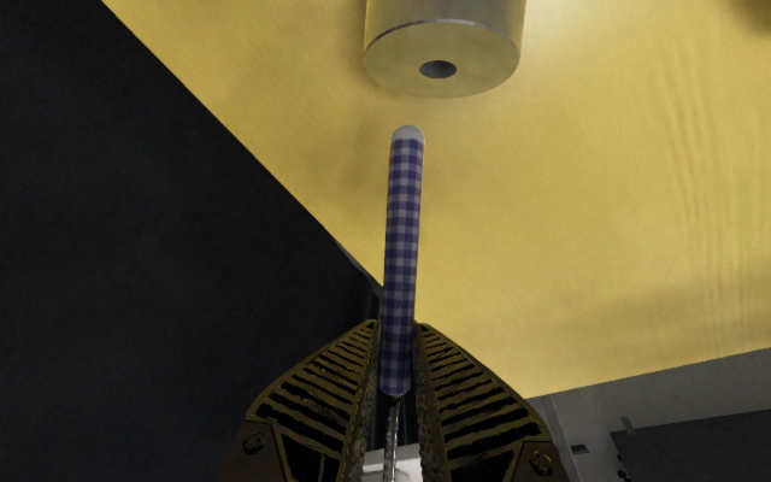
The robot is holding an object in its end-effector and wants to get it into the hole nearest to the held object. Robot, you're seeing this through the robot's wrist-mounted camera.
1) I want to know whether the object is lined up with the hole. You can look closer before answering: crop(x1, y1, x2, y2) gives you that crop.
crop(340, 20, 620, 300)
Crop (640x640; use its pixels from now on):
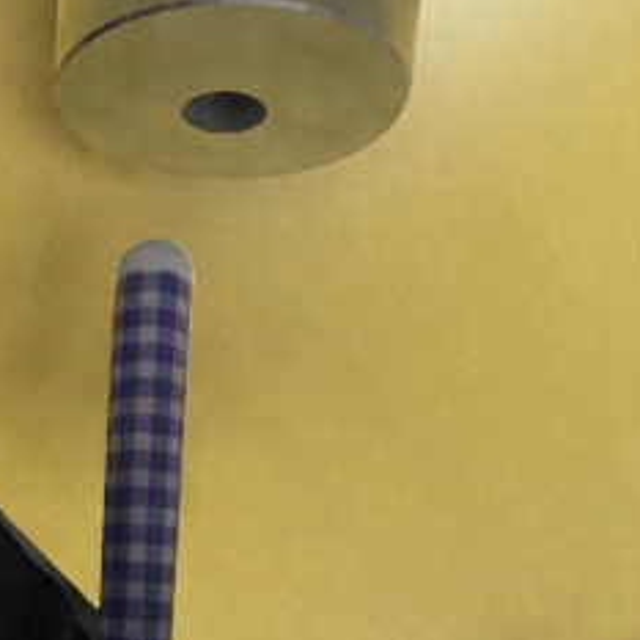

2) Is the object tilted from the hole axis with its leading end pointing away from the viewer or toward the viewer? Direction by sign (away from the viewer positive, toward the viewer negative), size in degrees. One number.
+13.5

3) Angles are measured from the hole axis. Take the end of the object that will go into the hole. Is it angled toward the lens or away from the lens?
Away from the lens

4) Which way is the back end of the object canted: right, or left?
It's canted right.

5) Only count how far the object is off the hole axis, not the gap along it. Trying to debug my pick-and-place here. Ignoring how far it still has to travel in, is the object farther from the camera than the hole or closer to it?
Closer

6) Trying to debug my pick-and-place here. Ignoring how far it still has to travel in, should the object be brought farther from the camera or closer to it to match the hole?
Farther
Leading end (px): x=155, y=244
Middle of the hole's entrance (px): x=223, y=113
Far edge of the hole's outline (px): x=220, y=133
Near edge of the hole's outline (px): x=227, y=91
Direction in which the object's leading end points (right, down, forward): [0.06, -0.99, 0.15]
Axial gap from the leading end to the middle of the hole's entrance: 23 mm
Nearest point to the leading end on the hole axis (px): x=211, y=251
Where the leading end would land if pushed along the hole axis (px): x=167, y=104
